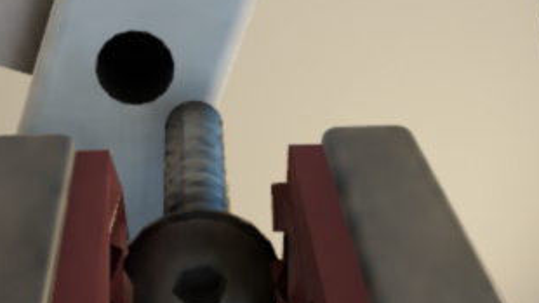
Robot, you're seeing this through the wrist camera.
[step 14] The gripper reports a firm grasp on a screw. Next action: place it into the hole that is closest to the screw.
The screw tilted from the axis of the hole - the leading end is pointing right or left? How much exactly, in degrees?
0°
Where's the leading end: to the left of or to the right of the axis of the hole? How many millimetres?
Right, 4.8 mm
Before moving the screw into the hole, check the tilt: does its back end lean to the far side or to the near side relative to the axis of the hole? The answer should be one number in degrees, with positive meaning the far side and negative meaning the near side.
0
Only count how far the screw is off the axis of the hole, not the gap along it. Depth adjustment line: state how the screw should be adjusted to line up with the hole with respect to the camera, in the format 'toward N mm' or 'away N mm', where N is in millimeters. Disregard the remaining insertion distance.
toward 4.3 mm
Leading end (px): (194, 124)
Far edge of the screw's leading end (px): (193, 151)
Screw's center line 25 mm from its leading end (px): (199, 280)
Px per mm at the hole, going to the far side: 11.6
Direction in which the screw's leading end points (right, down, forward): [-0.01, -0.45, 0.89]
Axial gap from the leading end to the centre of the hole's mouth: 1.7 mm
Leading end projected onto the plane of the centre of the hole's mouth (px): (193, 116)
